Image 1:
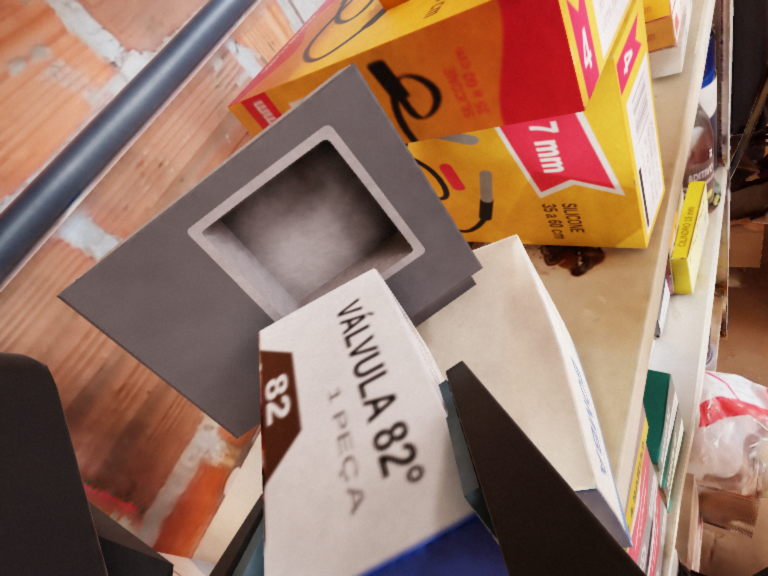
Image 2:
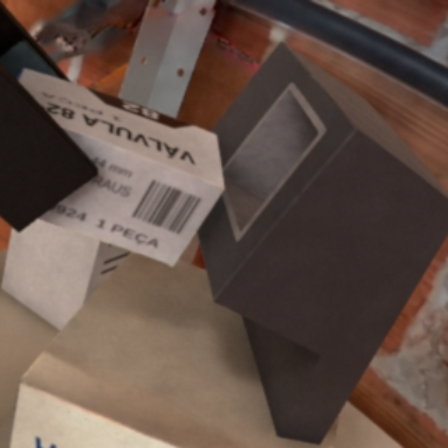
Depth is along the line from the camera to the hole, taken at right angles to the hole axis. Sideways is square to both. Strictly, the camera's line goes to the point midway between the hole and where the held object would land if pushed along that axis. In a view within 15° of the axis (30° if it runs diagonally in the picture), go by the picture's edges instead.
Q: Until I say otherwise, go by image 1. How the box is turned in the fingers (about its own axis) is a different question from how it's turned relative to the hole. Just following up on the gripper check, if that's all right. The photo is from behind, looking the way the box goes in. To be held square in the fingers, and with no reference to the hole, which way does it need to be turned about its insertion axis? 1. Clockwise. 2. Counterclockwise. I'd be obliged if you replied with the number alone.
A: 2
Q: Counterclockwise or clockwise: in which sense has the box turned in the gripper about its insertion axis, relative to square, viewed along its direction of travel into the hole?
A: Clockwise
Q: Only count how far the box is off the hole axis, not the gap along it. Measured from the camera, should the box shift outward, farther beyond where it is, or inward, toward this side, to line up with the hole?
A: Inward
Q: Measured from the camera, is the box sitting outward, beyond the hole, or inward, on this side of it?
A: Outward
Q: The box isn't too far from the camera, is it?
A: Yes, it is.
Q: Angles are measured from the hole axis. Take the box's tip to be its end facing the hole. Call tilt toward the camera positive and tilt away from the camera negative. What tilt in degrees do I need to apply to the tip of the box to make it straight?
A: -4.7°
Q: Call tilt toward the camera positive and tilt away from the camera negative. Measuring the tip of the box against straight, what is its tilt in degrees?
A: +4.7°
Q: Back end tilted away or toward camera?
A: away
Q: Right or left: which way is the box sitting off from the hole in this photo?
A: right
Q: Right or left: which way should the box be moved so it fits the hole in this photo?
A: left
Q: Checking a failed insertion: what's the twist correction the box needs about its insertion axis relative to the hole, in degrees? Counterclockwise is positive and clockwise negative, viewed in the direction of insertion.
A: 7.4°
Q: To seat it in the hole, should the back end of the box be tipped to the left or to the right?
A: left
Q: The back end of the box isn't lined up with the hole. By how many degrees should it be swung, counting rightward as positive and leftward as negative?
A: -2.8°
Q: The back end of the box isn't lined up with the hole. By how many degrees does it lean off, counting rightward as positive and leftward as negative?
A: +2.8°
